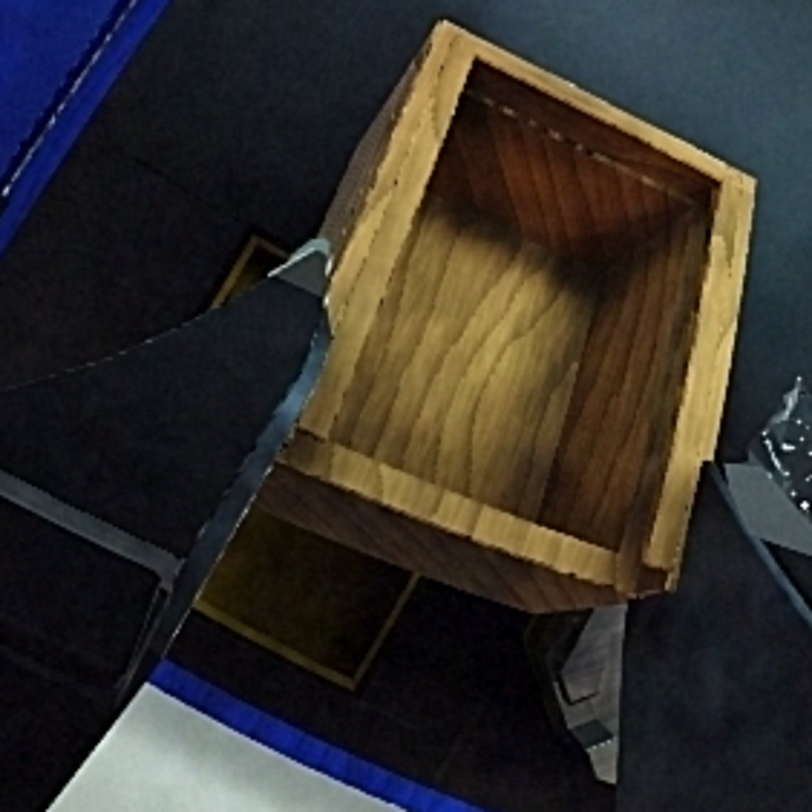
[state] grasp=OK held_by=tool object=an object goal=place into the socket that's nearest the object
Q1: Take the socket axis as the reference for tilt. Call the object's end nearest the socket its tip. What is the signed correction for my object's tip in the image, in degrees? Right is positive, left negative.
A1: 15.9°
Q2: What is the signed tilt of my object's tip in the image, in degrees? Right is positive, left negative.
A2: -15.9°
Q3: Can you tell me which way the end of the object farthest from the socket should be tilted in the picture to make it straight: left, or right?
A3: Left
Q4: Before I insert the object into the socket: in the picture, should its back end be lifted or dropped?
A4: Dropped
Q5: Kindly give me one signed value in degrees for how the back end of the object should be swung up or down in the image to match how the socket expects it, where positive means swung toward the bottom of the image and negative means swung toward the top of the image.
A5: +10.6°
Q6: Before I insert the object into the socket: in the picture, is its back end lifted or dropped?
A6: Lifted
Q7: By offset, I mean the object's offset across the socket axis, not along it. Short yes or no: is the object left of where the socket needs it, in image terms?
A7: No
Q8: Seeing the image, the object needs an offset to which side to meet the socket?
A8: The left
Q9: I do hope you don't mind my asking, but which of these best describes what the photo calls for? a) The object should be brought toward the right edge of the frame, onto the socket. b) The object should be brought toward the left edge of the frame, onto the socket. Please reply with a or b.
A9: b
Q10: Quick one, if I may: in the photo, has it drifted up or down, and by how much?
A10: Up, 12.8 mm
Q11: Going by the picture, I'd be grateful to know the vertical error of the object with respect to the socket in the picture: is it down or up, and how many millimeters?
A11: Up, 12.8 mm
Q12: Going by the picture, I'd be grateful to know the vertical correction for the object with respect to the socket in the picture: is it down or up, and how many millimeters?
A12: Down, 12.8 mm
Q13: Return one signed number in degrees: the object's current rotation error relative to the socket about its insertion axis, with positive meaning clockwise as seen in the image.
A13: -5.7
